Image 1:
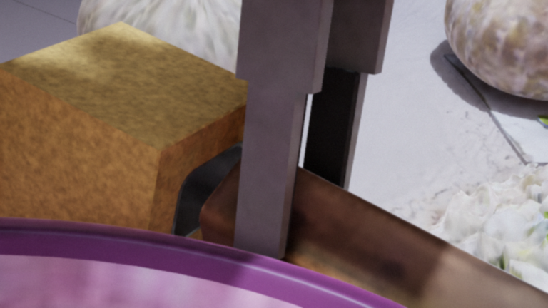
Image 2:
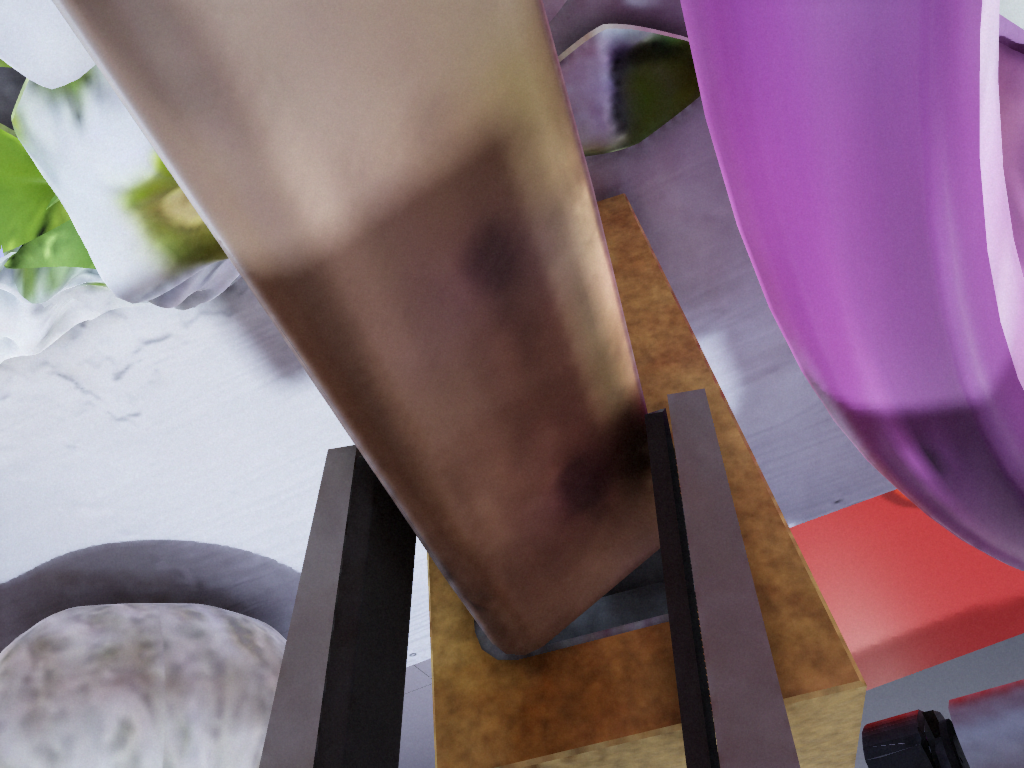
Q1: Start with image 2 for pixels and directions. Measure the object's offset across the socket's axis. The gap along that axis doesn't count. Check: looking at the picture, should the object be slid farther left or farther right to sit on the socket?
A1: Farther right
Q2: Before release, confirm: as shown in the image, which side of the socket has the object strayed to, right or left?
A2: Left
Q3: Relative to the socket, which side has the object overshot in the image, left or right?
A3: Left
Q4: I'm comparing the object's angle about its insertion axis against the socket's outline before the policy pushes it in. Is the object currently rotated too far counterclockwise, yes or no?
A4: Yes.
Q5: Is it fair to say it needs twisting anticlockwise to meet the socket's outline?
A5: No
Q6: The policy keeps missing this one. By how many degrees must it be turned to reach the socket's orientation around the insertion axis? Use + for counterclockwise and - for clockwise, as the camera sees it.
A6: -27°
